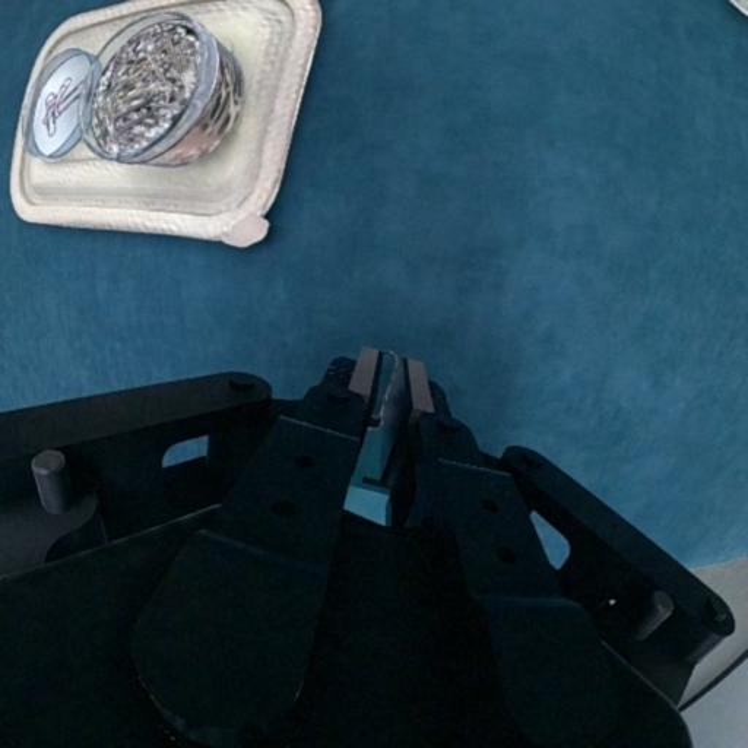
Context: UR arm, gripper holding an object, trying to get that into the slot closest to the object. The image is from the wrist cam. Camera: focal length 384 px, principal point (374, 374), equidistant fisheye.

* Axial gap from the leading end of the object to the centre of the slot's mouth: 20 mm
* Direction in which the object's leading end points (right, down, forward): [-0.26, 0.92, 0.30]

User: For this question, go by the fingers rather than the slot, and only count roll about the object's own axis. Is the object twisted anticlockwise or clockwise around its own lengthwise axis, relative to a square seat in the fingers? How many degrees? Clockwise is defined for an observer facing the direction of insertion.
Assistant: Clockwise, 12°
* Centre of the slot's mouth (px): (376, 483)

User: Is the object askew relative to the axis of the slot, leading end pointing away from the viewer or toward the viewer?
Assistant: Toward

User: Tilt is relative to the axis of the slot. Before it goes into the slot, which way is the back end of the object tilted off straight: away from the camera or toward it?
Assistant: The back end is tilted 4° away from the camera.
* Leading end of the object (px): (369, 430)
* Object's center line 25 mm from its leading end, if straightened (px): (389, 362)
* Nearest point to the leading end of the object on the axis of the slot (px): (392, 437)
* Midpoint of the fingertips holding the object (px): (382, 391)
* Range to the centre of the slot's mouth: 14.0 cm
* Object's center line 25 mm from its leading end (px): (389, 360)
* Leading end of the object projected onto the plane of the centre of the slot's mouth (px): (354, 477)
